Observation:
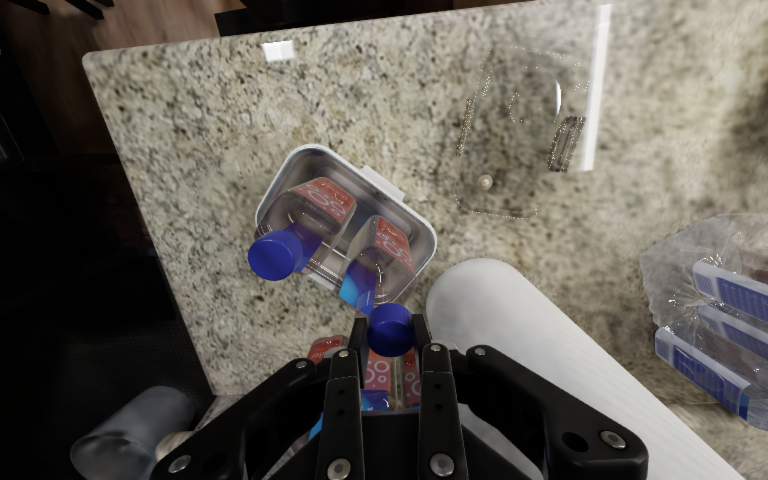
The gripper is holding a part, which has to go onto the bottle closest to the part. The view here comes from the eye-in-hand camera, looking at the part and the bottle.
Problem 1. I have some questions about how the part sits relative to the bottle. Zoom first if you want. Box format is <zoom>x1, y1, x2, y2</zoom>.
<zoom>320, 220, 460, 360</zoom>
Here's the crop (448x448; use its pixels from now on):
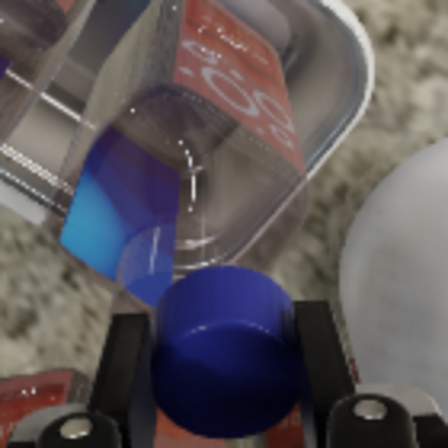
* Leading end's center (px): (224, 326)
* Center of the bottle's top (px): (167, 323)
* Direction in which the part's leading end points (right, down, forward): [0.00, -0.38, 0.92]

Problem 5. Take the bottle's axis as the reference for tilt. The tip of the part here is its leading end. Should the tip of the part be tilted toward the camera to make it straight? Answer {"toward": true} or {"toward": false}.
{"toward": false}

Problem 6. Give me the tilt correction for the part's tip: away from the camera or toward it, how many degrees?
Away from the camera, 4°
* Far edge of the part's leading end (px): (221, 384)
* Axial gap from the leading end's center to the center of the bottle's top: 6 mm

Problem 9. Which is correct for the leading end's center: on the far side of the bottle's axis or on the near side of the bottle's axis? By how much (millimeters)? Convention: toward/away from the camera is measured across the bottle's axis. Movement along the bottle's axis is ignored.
Near side, 4 mm

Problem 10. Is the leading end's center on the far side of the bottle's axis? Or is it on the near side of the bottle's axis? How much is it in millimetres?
Near side, 4 mm
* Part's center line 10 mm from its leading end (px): (226, 360)
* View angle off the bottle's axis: 36°
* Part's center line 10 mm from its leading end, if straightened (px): (225, 357)

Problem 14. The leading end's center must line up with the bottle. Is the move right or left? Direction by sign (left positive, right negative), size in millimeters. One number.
12

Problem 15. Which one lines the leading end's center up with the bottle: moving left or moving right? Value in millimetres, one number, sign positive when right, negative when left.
-12
